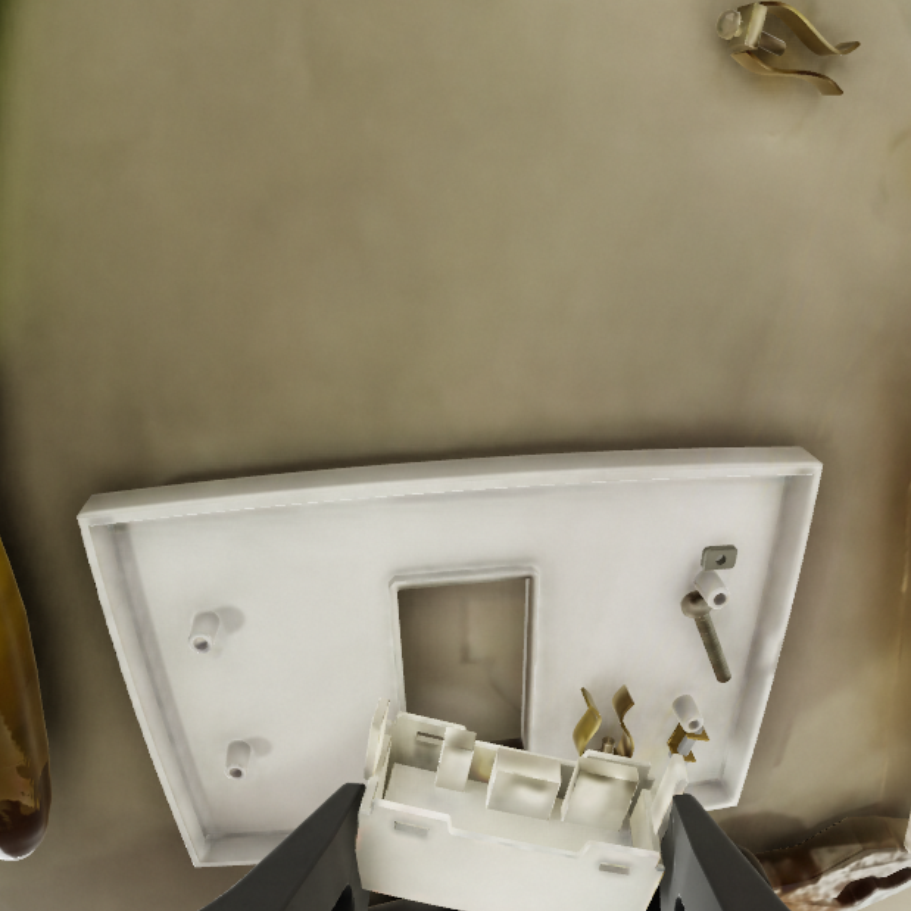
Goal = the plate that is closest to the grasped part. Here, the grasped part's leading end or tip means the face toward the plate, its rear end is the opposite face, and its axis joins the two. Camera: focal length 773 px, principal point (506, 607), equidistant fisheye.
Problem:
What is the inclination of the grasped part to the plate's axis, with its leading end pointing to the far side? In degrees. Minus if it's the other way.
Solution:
+10
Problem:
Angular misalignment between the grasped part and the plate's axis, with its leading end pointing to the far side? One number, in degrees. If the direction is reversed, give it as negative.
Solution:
+10
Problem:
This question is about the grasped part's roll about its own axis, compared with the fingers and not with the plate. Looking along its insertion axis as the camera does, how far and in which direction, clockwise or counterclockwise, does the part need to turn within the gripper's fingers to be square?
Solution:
It needs to turn 12° counterclockwise in the fingers.
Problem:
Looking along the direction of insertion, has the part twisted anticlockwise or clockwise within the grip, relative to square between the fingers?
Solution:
clockwise
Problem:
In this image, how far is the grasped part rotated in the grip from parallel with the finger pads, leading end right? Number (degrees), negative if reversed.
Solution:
0
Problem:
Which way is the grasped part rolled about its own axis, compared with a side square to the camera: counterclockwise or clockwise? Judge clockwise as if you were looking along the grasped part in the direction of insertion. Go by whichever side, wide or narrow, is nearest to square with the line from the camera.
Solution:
clockwise
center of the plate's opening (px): (470, 696)
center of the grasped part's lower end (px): (512, 784)
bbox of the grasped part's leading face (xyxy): [372, 705, 659, 853]
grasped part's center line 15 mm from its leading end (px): (506, 848)
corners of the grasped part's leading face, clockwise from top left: (388, 705), (659, 762), (622, 853), (372, 802)
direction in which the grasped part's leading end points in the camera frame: [0.06, -0.42, 0.91]
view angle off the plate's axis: 40°
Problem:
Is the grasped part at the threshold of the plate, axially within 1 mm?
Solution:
no
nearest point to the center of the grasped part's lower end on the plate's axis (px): (489, 788)
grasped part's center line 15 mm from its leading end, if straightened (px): (530, 858)
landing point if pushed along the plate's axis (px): (489, 693)
